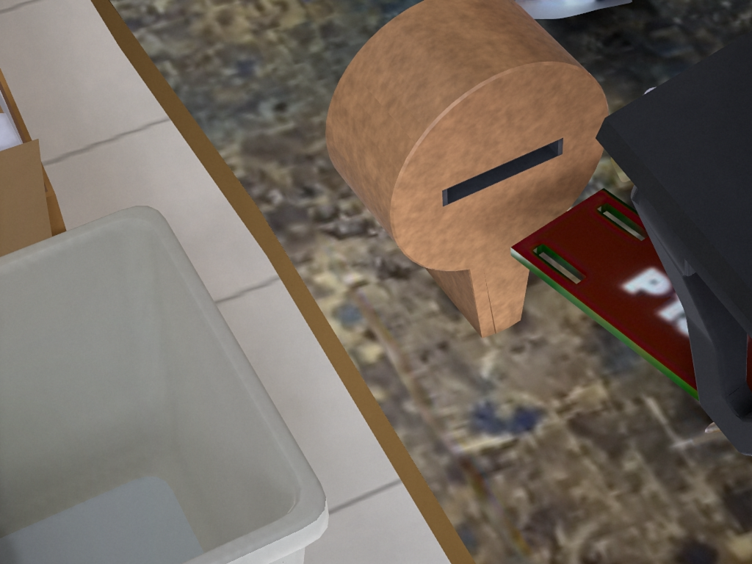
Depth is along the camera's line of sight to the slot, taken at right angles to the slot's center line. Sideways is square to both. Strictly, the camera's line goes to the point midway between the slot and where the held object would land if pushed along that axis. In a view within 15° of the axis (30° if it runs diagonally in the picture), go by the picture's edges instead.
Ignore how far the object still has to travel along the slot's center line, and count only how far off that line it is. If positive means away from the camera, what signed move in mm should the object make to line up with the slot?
+2.0 mm

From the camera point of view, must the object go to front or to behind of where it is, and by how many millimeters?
To behind, 2.0 mm

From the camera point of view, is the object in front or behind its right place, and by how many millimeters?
In front, 2.0 mm

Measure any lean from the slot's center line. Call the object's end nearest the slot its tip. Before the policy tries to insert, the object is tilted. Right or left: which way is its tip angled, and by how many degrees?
Left, 9 degrees

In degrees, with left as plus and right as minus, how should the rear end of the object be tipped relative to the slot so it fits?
+9°

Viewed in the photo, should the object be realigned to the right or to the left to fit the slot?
Left

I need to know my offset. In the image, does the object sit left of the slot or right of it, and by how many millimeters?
Right of it, 1.6 mm

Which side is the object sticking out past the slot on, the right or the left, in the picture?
right
